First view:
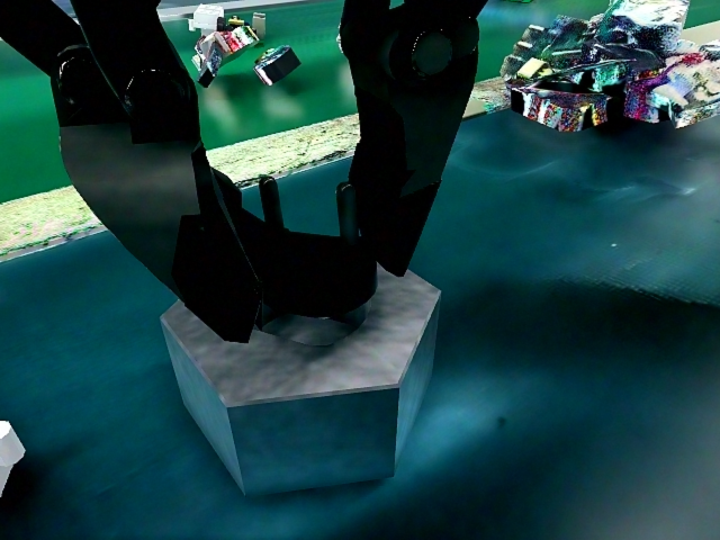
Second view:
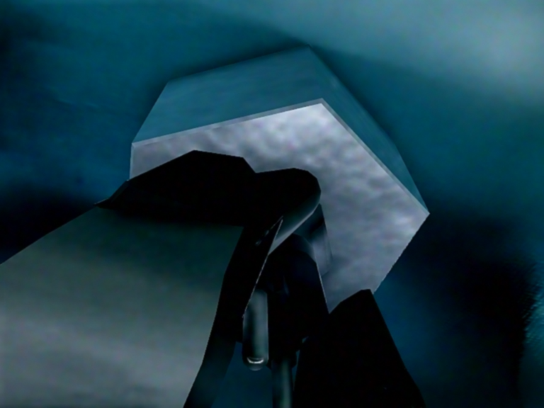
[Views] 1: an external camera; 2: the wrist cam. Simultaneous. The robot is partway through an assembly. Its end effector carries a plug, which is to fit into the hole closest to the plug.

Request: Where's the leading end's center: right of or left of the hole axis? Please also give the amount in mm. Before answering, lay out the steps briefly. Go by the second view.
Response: Leading end at (267,280), hole at (267,244)
Gap along the axis ≈ 6.3 mm
Pushed straight in, it lands at (268,259)
Its miss has a component of 1.4 px right
Scale that way ≈ 4.34 px/mm
Offset = 1.4 / 4.34 = 0.3 mm
=> Right, 0.3 mm

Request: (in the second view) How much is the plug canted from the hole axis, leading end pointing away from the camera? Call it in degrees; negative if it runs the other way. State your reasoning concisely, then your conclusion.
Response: Leading end at (267,280)
20 mm back along its center line: (270,359)
If it were straight, that would be at (266,366)
The difference has a component of 6.7 px towards the camera
At about 2.95 px/mm, that's 6.7 / 2.95 = 2.3 mm
Its back end leans asin(2.3 / 20) = 7° that way, so its leading end points away from the camera
=> 7

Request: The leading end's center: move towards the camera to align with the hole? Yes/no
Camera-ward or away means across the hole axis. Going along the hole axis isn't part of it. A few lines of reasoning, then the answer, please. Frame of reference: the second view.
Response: The second view: leading end at (267,280), hole at (267,244)
The first view: leading end at (318,288), hole at (304,302)
Let g be the gap along the axis, d the offset away from the second view's camera, and s the offset to the right in the second view
s ≈ 0.3 mm
In the second view it looks 7.8 mm out along the axis: 0.7 g + 0.71 d = 7.8
In the first view it looks 3.0 mm out along the axis: 0.78 g - 0.43 d + 0.45 s = 3.0
Solving: g = 6.3 mm, d = 4.8 mm
=> Yes

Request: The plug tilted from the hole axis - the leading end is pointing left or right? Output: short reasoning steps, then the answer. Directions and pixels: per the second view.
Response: Leading end at (267,280)
20 mm back along its center line: (270,359)
If it were straight, that would be at (266,366)
The difference has a component of 3.3 px right
At about 5.61 px/mm, that's 3.3 / 5.61 = 0.6 mm
Its back end leans asin(0.6 / 20) = 2° that way, so its leading end points left
=> Left
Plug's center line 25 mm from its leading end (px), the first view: (306,192)
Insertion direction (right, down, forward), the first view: [0.00, 0.82, 0.58]
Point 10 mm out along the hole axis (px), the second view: (266,279)
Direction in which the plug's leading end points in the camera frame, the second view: [-0.03, -0.53, 0.85]
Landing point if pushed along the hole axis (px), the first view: (320,308)
